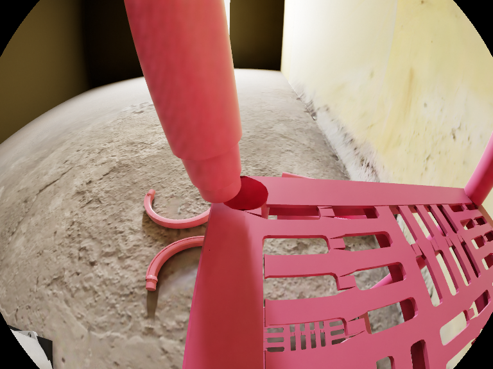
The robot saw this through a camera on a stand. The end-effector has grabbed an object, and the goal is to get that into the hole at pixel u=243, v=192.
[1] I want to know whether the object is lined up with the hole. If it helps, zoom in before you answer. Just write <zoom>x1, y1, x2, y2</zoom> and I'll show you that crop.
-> <zoom>120, 0, 370, 250</zoom>
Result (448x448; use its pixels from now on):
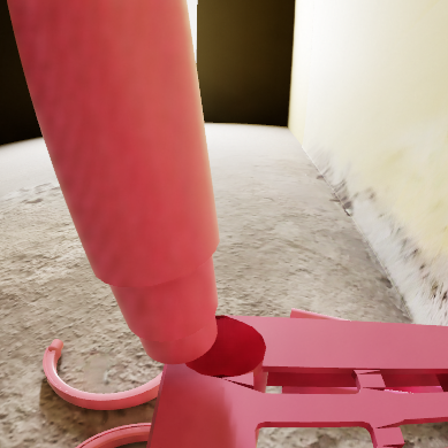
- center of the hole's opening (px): (221, 345)
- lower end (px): (179, 334)
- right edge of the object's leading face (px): (217, 329)
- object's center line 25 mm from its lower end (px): (153, 243)
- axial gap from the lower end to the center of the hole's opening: 4 mm
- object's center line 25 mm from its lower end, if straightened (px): (172, 234)
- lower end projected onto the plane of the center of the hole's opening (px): (180, 347)

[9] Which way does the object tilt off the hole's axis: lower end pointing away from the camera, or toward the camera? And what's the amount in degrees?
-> 6.6° away

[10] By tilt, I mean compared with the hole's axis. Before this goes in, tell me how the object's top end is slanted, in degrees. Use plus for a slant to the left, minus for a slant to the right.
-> +7.7°

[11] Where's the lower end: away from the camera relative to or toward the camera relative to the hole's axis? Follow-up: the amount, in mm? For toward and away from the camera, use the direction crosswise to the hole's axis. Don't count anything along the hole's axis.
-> 0 mm
